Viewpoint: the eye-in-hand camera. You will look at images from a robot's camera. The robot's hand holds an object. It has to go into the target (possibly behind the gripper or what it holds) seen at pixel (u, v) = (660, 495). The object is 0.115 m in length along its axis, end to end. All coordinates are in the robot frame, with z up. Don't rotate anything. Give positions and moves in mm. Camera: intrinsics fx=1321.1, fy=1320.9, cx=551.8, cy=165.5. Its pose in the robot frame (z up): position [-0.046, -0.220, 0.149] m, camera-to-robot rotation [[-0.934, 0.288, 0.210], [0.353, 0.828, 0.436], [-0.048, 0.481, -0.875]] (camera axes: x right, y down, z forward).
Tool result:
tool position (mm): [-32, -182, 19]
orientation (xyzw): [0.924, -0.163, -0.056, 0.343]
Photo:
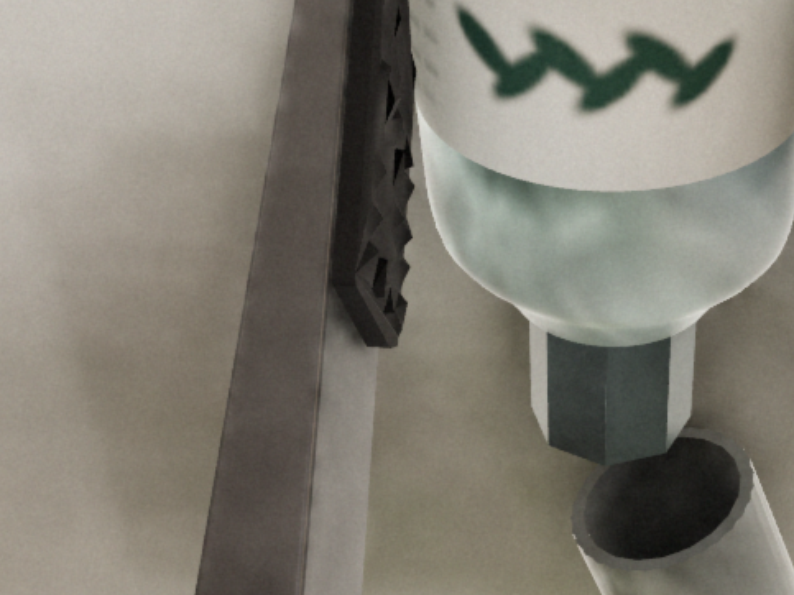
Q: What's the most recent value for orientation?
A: [0.924, -0.163, -0.056, 0.343]

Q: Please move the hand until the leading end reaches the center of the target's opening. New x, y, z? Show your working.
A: Now at [-32, -182, 19]
Move by [-2, 15, 0]
x: -32 - 2 = -34
y: -182 + 15 = -167
z: 19 + 0 = 19
Answer: [-34, -167, 19]
